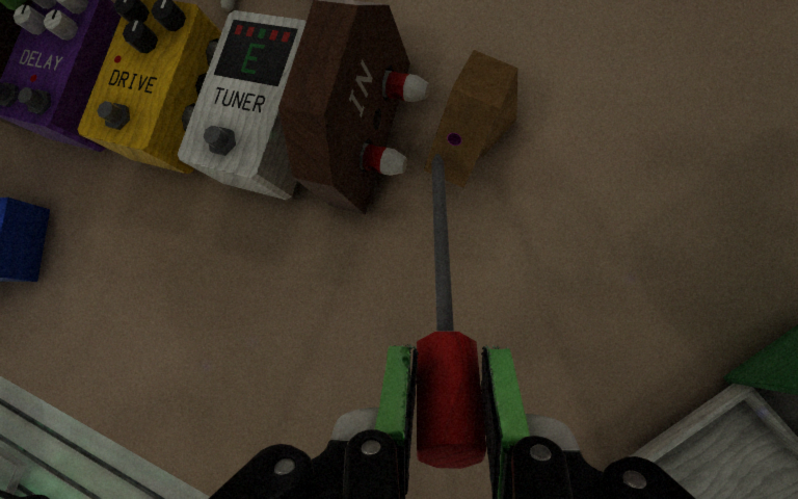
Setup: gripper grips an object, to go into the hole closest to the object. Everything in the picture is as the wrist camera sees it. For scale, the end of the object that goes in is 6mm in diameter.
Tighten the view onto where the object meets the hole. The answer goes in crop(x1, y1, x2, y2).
crop(380, 110, 490, 220)
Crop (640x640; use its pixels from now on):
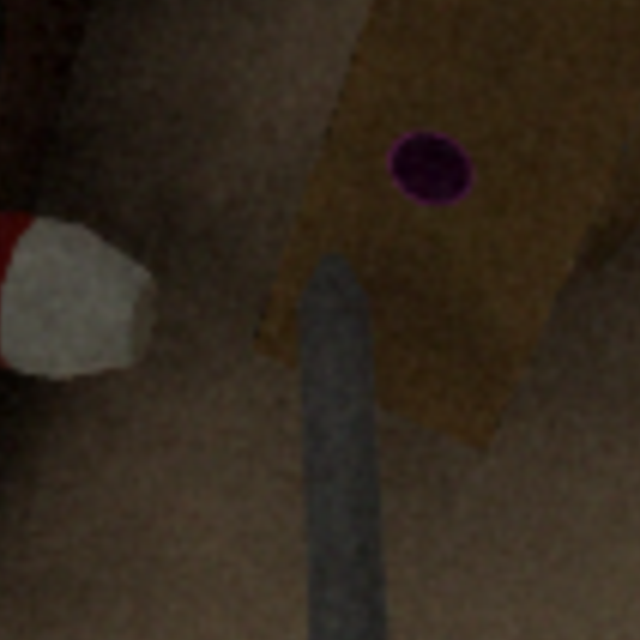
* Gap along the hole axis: 8.9 mm
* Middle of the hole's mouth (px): x=430, y=168
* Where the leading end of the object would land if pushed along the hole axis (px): x=364, y=200
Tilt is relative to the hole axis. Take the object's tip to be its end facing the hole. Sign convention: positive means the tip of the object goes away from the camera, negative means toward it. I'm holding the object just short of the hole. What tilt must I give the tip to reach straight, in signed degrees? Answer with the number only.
-8
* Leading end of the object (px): x=332, y=262
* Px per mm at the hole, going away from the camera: 9.6
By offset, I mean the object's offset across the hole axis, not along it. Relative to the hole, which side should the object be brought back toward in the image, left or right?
Right
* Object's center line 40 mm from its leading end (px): x=346, y=589
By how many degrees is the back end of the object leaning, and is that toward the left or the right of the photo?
18°, toward the right.
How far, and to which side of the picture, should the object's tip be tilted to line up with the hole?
18° to the right
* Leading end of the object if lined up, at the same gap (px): x=399, y=231
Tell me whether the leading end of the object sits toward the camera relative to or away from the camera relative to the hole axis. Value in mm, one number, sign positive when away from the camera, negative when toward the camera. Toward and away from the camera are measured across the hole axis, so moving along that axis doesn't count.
6.2
